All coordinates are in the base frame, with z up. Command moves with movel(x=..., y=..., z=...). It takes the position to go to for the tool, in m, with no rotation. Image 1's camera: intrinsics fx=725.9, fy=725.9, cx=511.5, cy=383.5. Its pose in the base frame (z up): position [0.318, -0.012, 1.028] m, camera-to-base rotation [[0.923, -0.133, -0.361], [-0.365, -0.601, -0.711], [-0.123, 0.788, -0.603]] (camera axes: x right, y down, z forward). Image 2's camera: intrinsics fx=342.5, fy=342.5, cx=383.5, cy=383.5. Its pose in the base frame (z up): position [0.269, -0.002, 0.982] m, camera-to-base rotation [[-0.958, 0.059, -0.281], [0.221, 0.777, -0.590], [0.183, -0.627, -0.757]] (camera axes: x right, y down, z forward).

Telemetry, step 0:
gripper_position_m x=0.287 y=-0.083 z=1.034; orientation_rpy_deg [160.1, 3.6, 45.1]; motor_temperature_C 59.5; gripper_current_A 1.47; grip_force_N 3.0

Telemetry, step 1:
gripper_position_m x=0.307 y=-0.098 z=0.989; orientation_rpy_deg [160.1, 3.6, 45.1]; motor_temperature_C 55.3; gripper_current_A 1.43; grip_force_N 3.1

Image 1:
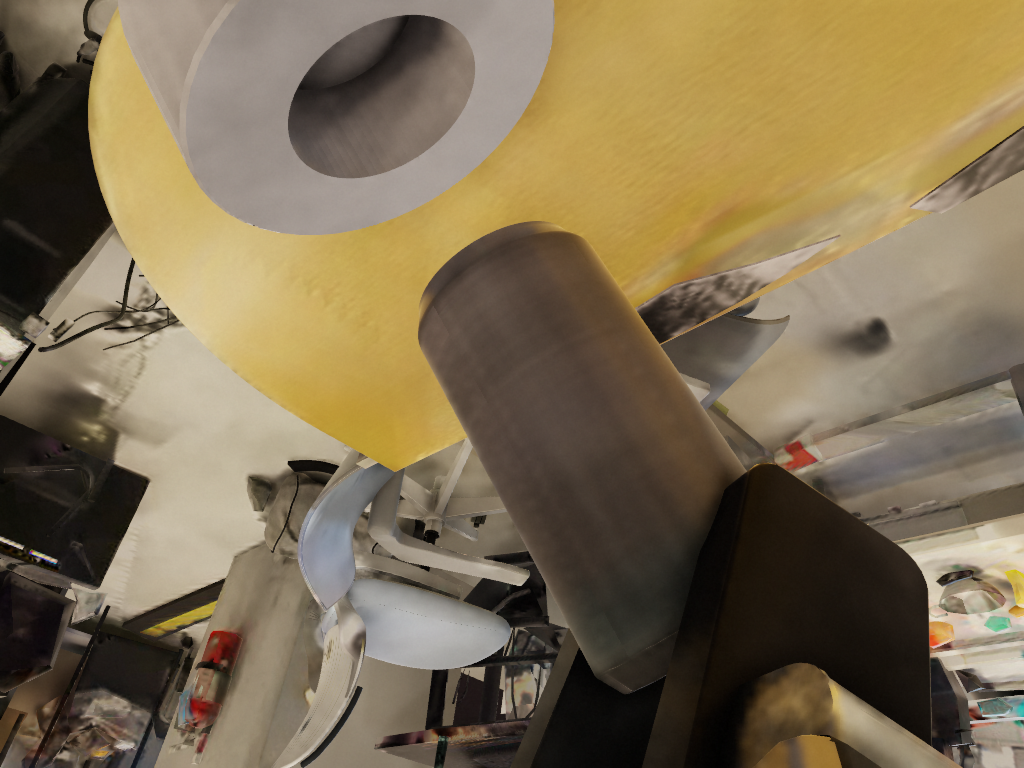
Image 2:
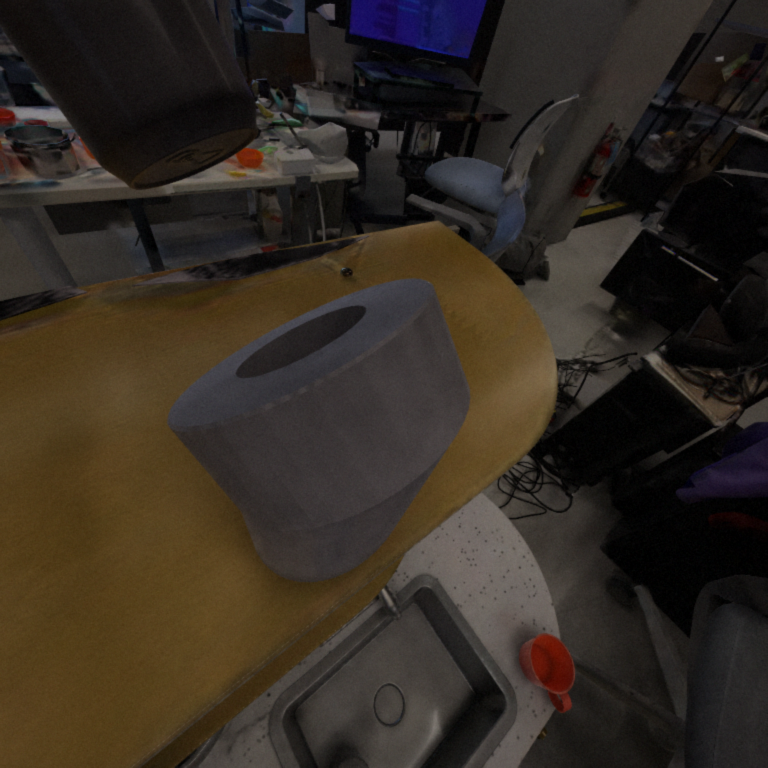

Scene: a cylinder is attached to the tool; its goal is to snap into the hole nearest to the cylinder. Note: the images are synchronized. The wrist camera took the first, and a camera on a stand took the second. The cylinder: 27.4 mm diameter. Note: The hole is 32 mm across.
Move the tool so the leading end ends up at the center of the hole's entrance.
movel(x=0.290, y=-0.083, z=0.961)
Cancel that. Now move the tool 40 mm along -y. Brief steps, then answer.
Now at x=0.307 y=-0.098 z=0.989
Move by x=0.000 y=-0.040 z=0.000
x: 0.307 + 0.000 = 0.307
y: -0.098 - 0.040 = -0.138
z: 0.989 + 0.000 = 0.989
Final answer: movel(x=0.307, y=-0.138, z=0.989)
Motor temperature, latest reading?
55.3 C
